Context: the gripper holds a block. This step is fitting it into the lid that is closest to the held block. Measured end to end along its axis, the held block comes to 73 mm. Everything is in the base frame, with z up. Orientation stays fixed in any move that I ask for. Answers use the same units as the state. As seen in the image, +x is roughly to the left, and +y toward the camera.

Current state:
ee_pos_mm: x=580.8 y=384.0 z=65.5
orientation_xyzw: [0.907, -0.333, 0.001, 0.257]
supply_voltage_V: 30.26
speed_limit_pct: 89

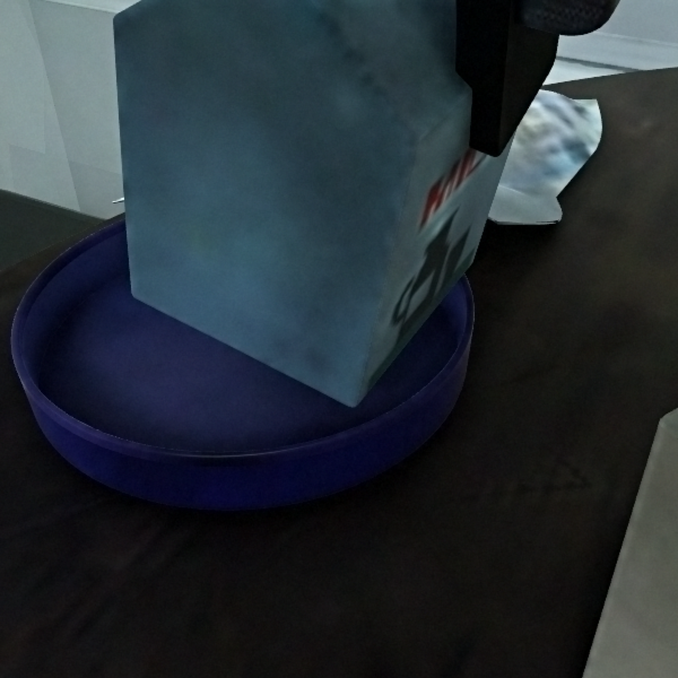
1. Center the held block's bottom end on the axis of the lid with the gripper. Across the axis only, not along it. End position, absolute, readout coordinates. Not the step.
x=593.8 y=377.4 z=65.5
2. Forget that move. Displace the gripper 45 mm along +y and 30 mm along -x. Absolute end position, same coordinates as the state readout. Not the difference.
x=550.8 y=429.0 z=65.5
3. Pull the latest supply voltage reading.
30.26 V
